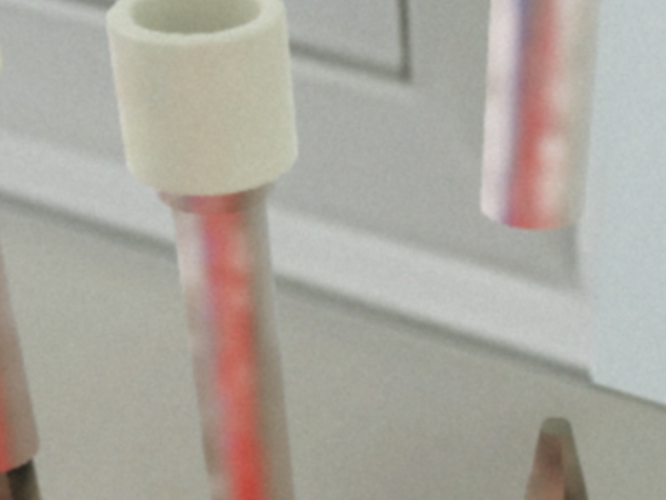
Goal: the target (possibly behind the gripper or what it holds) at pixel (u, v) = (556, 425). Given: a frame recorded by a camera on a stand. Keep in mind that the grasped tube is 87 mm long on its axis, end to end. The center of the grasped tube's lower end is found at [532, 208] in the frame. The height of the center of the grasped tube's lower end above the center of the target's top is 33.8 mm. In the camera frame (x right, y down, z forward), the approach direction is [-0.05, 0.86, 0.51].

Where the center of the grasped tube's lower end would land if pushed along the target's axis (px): [533, 442]
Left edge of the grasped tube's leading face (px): [479, 204]

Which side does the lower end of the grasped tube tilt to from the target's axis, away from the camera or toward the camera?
Toward

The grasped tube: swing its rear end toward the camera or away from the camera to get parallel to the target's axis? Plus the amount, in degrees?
5 deg toward
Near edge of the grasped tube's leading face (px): [532, 229]
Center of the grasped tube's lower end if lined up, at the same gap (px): [557, 193]
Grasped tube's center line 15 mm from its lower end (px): [540, 85]

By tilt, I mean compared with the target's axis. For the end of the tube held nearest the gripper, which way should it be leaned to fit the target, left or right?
left

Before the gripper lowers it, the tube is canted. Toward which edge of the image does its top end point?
Right

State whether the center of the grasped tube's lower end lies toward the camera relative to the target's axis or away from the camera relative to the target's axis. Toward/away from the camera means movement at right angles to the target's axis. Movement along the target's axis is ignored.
Toward
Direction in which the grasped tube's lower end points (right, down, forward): [-0.11, 0.90, 0.43]

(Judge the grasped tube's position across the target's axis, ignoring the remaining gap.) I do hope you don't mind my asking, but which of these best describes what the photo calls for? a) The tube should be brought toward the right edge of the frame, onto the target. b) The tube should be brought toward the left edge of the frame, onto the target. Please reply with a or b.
a

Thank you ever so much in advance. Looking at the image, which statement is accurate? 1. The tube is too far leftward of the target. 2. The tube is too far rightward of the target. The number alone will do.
1
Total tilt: 6 deg
